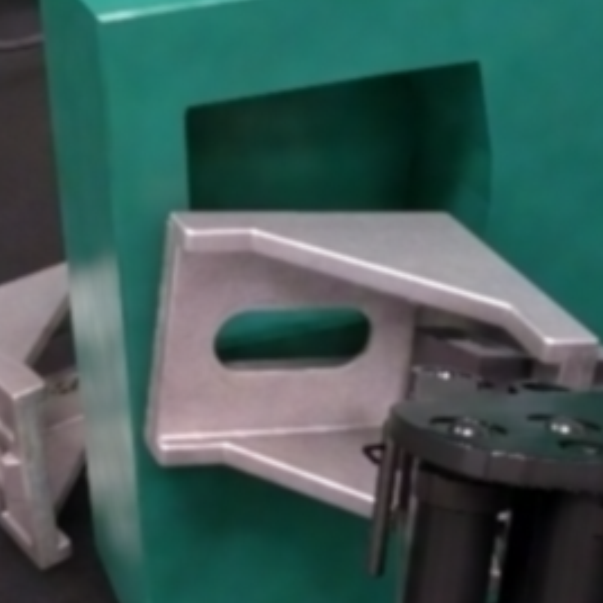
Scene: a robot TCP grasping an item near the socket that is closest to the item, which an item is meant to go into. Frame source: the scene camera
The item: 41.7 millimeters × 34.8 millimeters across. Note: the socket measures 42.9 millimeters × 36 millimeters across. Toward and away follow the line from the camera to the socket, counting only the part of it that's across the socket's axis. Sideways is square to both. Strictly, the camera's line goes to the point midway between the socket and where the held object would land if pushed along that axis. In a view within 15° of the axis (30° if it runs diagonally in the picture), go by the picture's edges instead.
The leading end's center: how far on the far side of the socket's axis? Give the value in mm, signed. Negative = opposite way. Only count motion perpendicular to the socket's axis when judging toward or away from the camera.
+8
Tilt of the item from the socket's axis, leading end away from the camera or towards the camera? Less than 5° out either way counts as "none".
none
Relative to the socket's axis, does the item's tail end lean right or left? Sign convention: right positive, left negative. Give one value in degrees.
0
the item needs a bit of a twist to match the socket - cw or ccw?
ccw
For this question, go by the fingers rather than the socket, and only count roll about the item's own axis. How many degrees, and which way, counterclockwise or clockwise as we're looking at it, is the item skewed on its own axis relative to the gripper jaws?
5 degrees counterclockwise
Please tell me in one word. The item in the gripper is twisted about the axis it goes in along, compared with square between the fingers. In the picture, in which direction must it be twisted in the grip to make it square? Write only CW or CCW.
CW
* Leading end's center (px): (292, 319)
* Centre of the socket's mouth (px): (343, 207)
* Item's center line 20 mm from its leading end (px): (347, 390)
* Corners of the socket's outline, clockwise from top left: (182, 107), (495, 54), (487, 296), (197, 353)
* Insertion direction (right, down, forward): [-0.22, -0.41, 0.88]
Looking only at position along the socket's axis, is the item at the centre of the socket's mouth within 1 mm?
Yes
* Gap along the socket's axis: 0 mm
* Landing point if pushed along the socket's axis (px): (291, 317)
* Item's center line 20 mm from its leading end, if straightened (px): (348, 389)
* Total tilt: 0°
